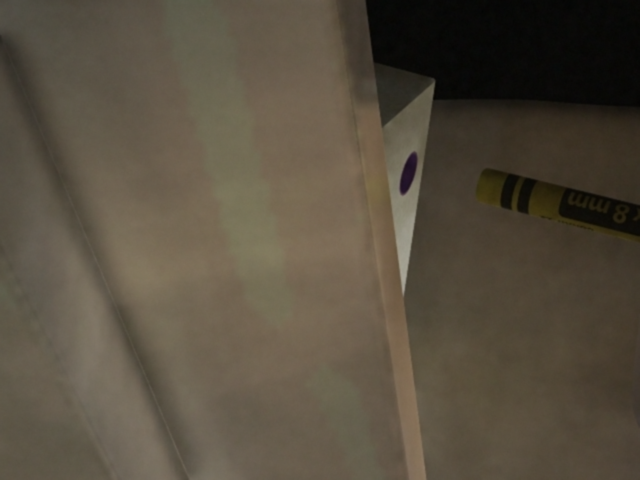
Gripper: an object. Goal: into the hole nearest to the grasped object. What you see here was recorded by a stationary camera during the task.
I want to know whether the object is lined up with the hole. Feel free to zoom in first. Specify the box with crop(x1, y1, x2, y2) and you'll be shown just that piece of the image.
crop(350, 10, 600, 260)
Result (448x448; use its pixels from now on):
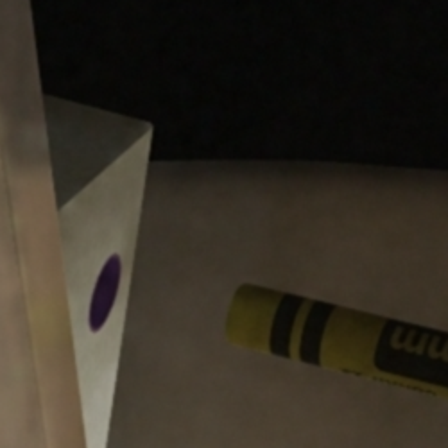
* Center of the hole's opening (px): [105, 293]
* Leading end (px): [236, 312]
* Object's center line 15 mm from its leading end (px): [347, 340]
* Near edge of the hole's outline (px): [94, 290]
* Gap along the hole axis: 17 mm
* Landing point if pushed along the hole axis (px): [113, 277]
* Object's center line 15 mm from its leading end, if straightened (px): [347, 345]
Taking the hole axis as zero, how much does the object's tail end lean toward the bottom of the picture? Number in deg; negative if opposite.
-2
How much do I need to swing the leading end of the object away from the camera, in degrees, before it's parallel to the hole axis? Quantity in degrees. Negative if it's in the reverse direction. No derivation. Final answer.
-3
